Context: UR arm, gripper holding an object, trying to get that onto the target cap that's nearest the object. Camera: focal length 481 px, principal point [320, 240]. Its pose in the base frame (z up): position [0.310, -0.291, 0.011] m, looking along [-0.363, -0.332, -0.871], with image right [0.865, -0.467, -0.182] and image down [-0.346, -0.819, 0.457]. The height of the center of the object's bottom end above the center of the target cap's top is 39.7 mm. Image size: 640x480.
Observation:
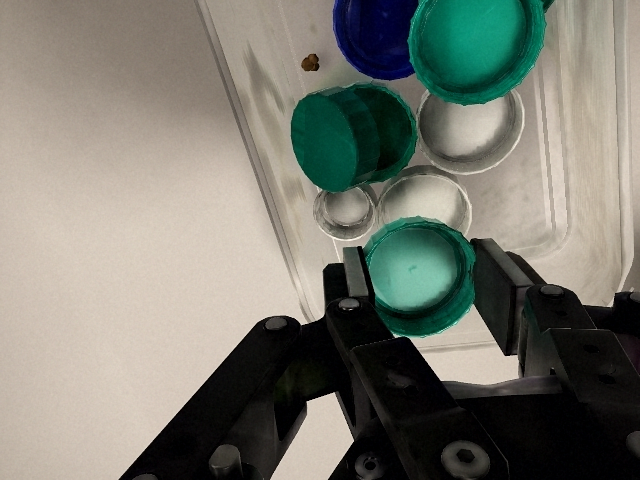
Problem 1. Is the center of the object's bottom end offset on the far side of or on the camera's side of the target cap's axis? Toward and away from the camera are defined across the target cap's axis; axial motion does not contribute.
Far side
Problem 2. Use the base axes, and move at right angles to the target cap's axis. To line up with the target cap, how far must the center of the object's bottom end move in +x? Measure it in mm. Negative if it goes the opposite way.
4.2
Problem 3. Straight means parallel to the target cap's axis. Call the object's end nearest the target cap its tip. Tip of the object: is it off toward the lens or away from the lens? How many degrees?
Away from the lens, 11°
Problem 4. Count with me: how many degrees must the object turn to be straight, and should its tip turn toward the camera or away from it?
11 degrees, toward the camera.
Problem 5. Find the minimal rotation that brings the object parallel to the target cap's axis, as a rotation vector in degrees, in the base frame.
[5, -15, 0]
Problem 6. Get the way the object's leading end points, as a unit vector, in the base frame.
[-0.26, -0.08, -0.96]
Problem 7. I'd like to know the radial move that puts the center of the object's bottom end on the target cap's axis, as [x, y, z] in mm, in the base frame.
[4.2, 0.4, 0.0]
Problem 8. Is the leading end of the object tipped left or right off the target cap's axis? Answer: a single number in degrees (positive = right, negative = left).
-12
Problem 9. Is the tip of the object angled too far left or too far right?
Too far left
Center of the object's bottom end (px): [412, 269]
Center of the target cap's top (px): [422, 217]
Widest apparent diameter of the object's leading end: 114 px
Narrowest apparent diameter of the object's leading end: 104 px
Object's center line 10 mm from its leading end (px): [418, 279]
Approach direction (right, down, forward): [0.18, -0.46, 0.87]
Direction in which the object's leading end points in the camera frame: [-0.01, -0.28, 0.96]
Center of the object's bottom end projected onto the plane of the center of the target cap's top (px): [413, 221]
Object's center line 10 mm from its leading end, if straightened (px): [412, 284]
